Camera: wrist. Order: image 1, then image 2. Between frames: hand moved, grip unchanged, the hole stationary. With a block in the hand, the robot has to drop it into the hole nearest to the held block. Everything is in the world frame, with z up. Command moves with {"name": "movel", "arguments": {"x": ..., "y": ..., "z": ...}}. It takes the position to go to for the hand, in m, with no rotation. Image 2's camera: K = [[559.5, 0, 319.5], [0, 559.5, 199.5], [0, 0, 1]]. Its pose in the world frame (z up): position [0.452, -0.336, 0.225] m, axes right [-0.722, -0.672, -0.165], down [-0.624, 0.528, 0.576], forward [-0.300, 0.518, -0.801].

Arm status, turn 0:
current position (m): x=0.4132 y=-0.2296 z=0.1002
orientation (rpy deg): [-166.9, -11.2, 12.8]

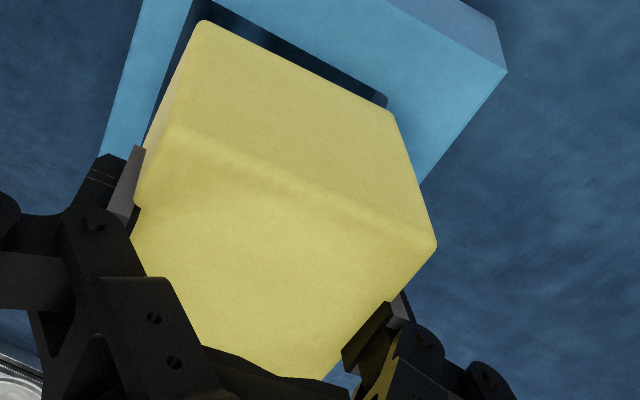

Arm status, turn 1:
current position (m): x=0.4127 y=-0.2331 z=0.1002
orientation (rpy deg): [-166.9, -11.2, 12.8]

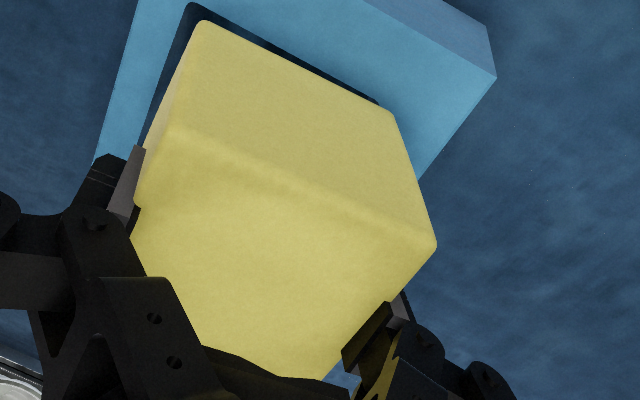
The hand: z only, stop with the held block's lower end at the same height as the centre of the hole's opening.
{"name": "movel", "arguments": {"x": 0.4127, "y": -0.2331, "z": 0.0903}}

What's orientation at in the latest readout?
[-166.9, -11.2, 12.8]

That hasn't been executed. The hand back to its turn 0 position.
{"name": "movel", "arguments": {"x": 0.4132, "y": -0.2296, "z": 0.1002}}
